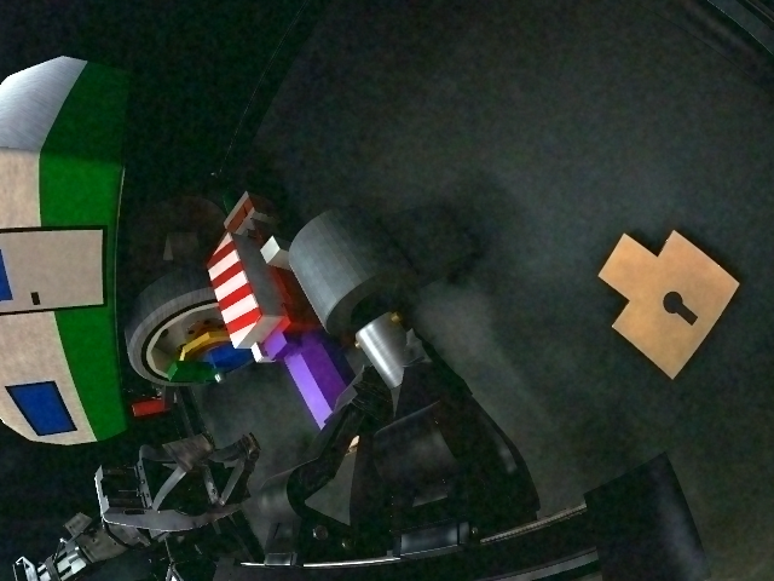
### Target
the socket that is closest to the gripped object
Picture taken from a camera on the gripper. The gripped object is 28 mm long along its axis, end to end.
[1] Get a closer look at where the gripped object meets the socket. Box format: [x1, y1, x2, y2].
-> [310, 260, 440, 390]
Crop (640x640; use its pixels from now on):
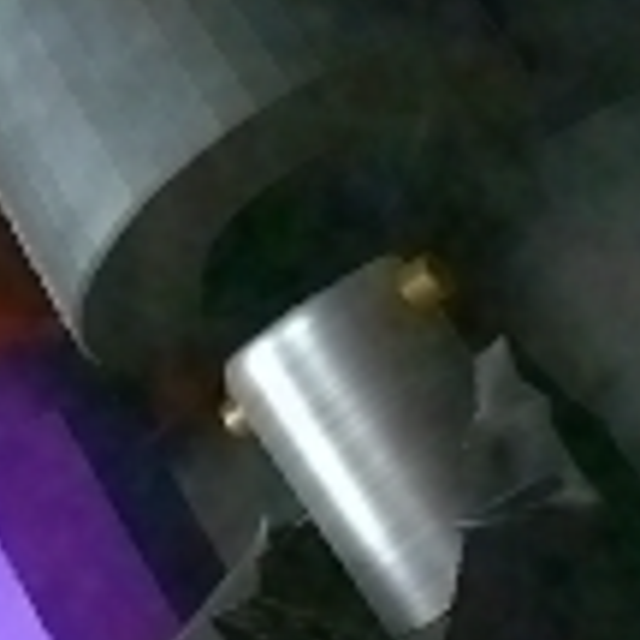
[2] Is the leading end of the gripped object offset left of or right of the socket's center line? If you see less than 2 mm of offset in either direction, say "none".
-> Left
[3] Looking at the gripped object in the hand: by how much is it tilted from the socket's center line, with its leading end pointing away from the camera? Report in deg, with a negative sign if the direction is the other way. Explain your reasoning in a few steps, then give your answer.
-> If it were straight, the gripped object would be seen about 69° from end-on
It's seen about 84° from end-on
Its back end leans 84 - 69 = 15° farther from the camera, so its leading end points closer to the camera
=> -15
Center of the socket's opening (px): [311, 219]
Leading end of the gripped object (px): [309, 311]
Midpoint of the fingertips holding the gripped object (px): [446, 469]
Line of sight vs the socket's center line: 66°
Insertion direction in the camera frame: [-0.52, -0.75, 0.41]
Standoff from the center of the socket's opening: 6.3 mm
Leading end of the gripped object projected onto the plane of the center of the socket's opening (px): [273, 255]
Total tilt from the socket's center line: 15°
